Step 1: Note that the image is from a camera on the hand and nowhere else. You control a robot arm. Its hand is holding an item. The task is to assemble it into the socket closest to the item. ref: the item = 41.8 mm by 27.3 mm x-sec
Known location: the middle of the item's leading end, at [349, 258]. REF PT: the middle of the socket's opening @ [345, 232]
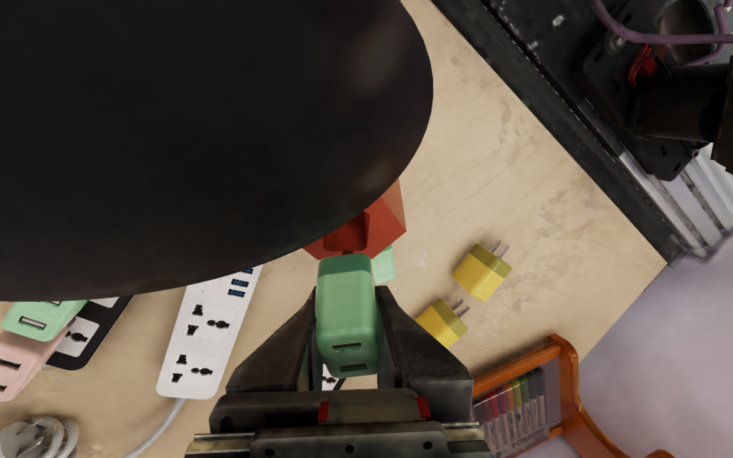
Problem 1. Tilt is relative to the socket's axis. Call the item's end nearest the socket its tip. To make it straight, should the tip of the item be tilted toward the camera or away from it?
The tip should be tilted 13.7° toward the camera.
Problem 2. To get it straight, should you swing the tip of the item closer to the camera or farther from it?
closer
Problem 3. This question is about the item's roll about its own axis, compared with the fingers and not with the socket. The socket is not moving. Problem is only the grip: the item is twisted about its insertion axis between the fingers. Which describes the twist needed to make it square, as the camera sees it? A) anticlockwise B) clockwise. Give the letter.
B
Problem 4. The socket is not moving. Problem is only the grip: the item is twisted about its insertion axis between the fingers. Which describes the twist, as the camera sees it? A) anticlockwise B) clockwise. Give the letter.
A
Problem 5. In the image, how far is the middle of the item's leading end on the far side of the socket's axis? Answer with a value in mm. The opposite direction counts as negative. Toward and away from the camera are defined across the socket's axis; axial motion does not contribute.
3.7
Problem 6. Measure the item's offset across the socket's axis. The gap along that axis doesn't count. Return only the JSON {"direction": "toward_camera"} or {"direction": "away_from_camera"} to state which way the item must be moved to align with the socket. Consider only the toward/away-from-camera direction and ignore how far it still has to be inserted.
{"direction": "toward_camera"}
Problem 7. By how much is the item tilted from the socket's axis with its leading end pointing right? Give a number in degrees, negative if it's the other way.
0.8
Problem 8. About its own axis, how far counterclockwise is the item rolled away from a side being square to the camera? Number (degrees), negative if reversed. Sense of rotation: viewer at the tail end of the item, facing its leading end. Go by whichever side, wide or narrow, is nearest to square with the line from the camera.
9.7
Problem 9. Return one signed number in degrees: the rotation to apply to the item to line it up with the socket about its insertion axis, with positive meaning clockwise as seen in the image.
10.5
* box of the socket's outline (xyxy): [319, 210, 370, 251]
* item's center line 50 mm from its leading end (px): [349, 334]
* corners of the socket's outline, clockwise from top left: [319, 210], [370, 210], [366, 251], [323, 251]
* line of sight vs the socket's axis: 54.9°
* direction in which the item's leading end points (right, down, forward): [-0.04, -0.65, 0.76]
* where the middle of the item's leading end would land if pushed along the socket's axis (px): [348, 236]
